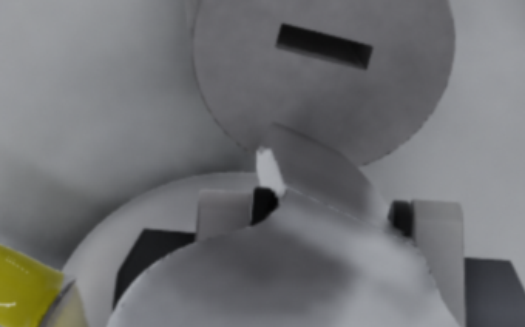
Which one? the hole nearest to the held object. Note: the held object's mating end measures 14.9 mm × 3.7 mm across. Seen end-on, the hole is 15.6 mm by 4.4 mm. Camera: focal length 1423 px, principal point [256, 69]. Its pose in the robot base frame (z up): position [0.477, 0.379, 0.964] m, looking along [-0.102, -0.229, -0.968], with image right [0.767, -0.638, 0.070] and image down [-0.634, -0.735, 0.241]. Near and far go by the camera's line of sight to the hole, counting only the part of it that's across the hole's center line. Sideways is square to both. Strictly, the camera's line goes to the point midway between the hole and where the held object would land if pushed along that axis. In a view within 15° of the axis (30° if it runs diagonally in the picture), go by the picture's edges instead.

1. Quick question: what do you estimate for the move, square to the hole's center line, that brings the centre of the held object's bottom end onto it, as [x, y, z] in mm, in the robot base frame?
[13.1, 10.2, 0.0]
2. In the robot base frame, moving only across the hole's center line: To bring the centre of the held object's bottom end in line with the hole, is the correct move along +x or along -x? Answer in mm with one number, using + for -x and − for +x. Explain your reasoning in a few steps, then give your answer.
Move right ≈ 9.5 mm, along [0.95, -0.30, 0.00]
Move to the far side ≈ -13.6 mm, along [-0.30, -0.95, 0.00]
x: 9.5 × 0.95 + -13.6 × -0.3 = 13.1 mm
=> -13.1
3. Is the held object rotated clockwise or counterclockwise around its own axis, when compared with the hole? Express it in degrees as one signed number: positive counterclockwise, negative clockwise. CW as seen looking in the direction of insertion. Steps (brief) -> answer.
Across its leading end, its midline runs from [298, 154] to [307, 135]
Matched to the hole, that would run from [299, 155] to [305, 134]
So it's rolled about 10° clockwise
=> -10
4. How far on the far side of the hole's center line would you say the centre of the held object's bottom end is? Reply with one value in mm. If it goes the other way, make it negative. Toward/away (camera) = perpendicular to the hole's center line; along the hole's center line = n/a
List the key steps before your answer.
Leading end at [302, 145], hole at [324, 47]
Gap along the axis ≈ 1.3 mm
Pushed straight in, it lands at [301, 142]
Its miss has a component of 79.6 px to the far side
Scale that way ≈ 5.85 px/mm
Offset = 79.6 / 5.85 = 13.6 mm
=> 13.6
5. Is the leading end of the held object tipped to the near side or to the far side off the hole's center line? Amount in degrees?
Far side, 14°
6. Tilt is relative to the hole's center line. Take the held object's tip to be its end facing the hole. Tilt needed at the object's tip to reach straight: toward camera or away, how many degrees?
Toward, 14°
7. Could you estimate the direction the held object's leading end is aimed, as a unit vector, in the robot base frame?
[-0.09, -0.23, -0.97]
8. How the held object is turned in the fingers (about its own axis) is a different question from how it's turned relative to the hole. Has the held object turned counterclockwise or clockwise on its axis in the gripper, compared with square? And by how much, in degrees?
Clockwise, 21°
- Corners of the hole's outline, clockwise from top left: [281, 22], [373, 46], [366, 71], [274, 48]
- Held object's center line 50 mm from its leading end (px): [312, 170]
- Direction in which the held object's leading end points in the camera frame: [0.01, -0.01, 1.00]
